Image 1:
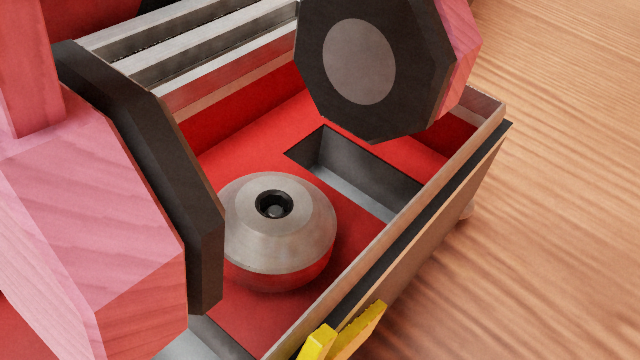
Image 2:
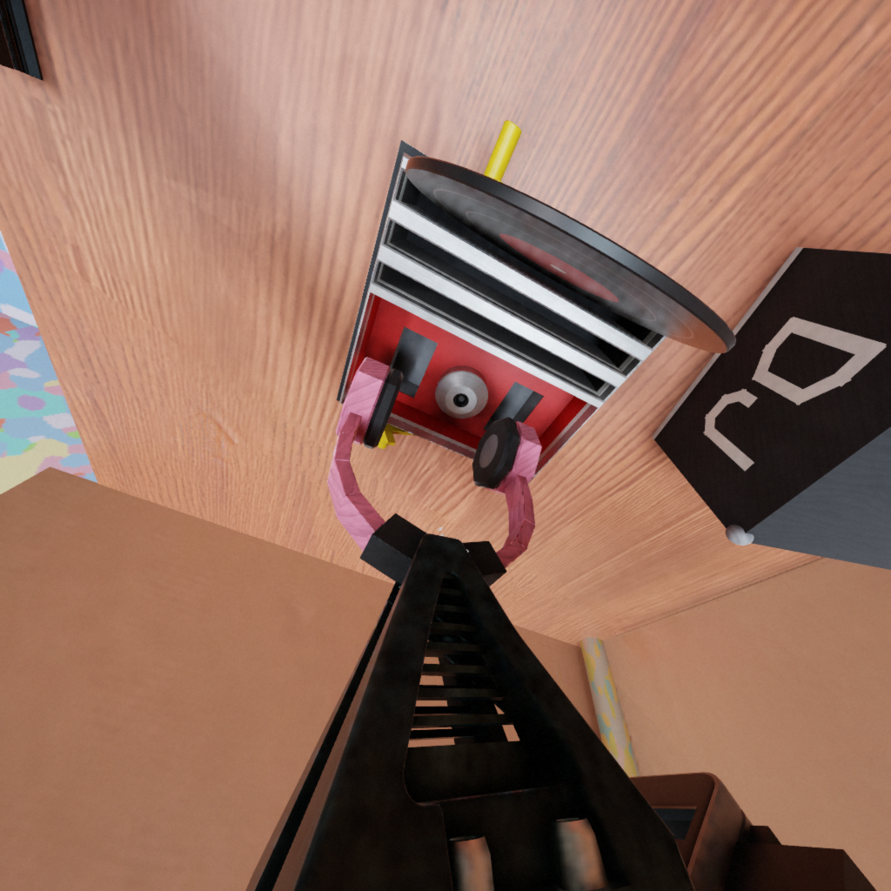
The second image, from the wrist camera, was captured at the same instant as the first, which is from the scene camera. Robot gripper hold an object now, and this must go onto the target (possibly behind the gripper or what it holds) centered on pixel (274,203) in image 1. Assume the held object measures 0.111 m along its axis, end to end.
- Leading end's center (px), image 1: x=263, y=186
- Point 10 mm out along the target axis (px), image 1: x=276, y=179
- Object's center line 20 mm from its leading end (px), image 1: x=270, y=117
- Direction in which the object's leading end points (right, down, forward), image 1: [-0.15, 0.73, 0.67]
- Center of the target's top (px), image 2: x=460, y=400
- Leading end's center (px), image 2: x=442, y=413
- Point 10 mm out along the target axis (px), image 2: x=460, y=407
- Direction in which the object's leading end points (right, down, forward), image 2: [0.02, -0.61, 0.79]
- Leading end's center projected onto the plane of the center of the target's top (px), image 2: x=445, y=399
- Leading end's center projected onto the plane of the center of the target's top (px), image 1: x=260, y=233
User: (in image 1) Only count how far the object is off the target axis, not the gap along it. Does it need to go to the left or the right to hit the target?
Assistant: right
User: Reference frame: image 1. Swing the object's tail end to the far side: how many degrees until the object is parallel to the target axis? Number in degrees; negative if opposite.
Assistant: -4
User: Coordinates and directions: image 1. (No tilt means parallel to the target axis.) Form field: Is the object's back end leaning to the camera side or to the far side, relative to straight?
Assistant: The back end leans 4° to the far side.
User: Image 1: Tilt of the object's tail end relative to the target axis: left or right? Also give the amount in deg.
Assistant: 2° right
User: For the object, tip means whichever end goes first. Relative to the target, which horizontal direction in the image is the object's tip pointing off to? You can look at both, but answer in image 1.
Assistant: Left
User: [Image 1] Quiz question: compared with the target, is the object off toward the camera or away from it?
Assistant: Toward it
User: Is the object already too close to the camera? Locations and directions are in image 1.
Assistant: Yes
